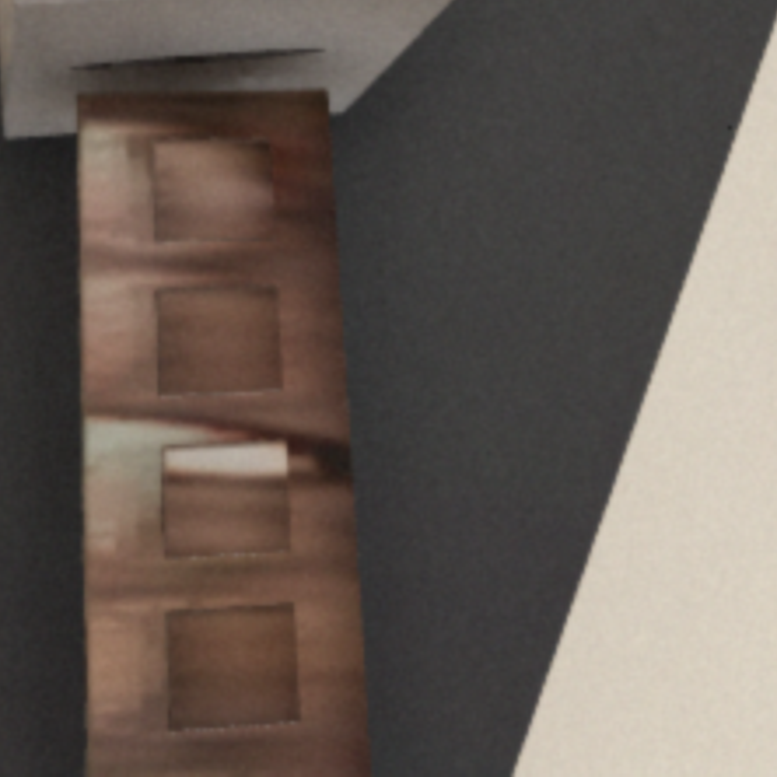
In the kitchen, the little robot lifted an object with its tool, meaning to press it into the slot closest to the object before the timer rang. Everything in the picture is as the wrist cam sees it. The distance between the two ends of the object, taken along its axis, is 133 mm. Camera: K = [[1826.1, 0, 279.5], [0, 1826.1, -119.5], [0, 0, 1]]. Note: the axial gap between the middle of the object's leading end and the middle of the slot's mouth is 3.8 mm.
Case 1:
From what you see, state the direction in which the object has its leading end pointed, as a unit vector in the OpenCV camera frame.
[-0.05, -0.94, 0.33]
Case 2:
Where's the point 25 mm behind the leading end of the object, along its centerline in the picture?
(212, 322)
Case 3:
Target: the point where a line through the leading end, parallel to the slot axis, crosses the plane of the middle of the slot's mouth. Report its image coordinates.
(199, 58)
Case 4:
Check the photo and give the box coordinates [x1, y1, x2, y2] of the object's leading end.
[75, 88, 328, 95]
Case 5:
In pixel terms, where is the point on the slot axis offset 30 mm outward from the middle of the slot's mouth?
(225, 333)
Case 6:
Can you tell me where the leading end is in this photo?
(203, 91)
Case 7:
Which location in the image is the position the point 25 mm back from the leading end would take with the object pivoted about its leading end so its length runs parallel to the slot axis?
(224, 322)
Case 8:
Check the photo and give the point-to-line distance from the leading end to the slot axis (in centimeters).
0.0
